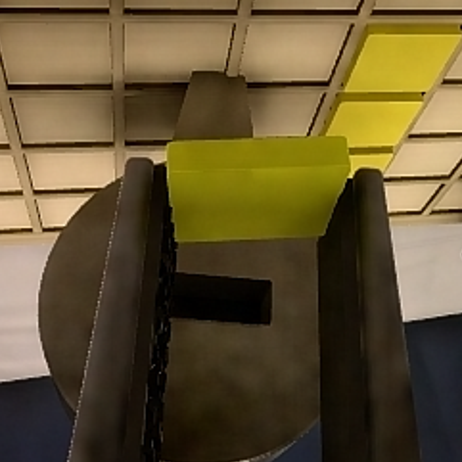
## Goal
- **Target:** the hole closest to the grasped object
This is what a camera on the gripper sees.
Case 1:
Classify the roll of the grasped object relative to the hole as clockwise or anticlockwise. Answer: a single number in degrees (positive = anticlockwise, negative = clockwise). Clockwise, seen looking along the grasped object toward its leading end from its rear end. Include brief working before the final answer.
Across its leading end, its midline runs from (173, 229) to (324, 223)
Matched to the hole, that would run from (173, 221) to (324, 230)
So it's rolled about 6° anticlockwise
=> 6
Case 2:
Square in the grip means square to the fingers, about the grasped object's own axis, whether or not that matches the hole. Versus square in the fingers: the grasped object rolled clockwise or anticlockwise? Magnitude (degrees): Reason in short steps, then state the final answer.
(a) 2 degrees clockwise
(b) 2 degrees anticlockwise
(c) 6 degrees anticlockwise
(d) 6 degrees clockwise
Across its leading end, its midline runs from (173, 229) to (324, 223)
Square in the fingers, that would run from (173, 222) to (324, 229)
So it's rolled about 6° anticlockwise
=> c
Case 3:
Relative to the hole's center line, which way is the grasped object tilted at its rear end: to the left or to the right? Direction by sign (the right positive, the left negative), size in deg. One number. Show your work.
Leading end at (249, 226)
20 mm back along its center line: (256, 170)
If it were straight, that would be at (269, 166)
The difference has a component of 11.4 px to the left
At about 7.07 px/mm, that's 11.4 / 7.07 = 1.6 mm
Its rear end leans asin(1.6 / 20) = 5° that way, so its leading end points to the right
=> -5
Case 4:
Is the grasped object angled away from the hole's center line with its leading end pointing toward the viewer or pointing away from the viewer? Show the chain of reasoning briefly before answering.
If it were straight, the grasped object would be seen about 26° from end-on
It's seen about 23° from end-on
Its rear end leans 26 - 23 = 3° toward the viewer, so its leading end points away from the viewer
=> Away
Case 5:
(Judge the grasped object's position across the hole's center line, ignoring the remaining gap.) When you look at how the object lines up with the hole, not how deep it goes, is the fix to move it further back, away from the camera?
Yes
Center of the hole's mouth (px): (203, 296)
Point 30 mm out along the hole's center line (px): (218, 242)
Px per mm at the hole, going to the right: 4.5
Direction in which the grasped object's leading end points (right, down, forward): [-0.05, 0.47, 0.88]
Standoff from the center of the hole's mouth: 45.8 mm
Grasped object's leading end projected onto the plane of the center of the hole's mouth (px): (218, 314)
